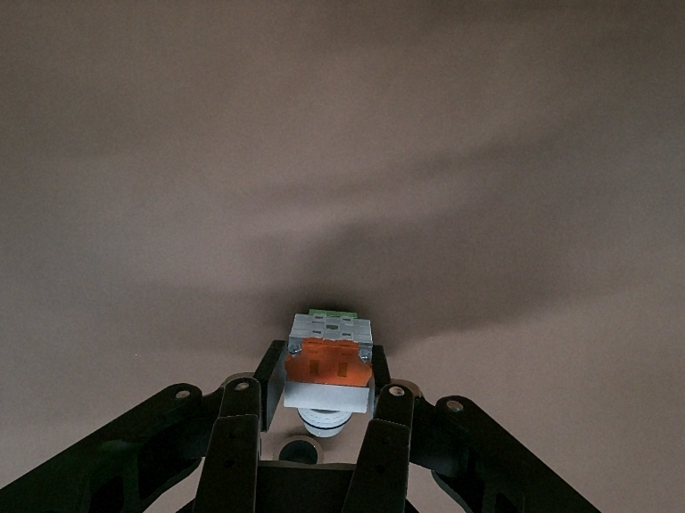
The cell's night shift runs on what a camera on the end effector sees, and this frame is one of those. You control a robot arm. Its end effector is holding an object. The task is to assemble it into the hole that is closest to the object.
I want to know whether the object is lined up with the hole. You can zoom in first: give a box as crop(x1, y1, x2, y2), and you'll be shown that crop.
crop(200, 273, 440, 513)
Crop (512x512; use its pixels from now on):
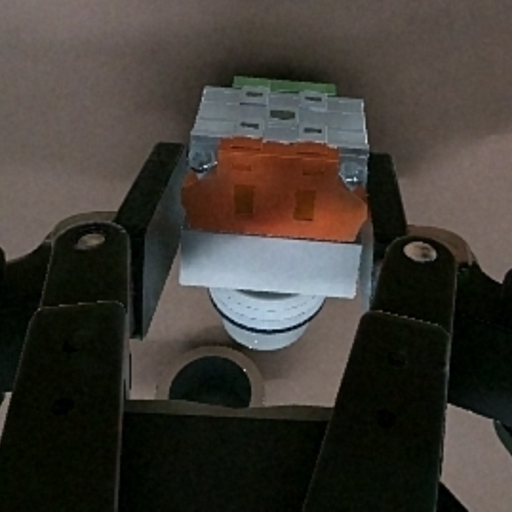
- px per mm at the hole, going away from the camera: 3.7
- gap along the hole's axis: 32.4 mm
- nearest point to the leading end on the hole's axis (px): [213, 298]

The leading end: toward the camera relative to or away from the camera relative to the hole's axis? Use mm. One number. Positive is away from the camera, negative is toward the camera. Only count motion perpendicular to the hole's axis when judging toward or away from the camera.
-3.7

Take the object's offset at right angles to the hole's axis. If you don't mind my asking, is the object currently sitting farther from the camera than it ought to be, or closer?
closer
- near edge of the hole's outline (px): [206, 435]
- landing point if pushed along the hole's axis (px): [258, 407]
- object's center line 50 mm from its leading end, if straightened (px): [277, 135]
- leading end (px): [265, 312]
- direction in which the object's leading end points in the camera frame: [-0.08, 0.93, 0.36]
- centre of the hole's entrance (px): [210, 393]
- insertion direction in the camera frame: [-0.07, 0.93, 0.36]
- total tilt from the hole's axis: 0.7 deg
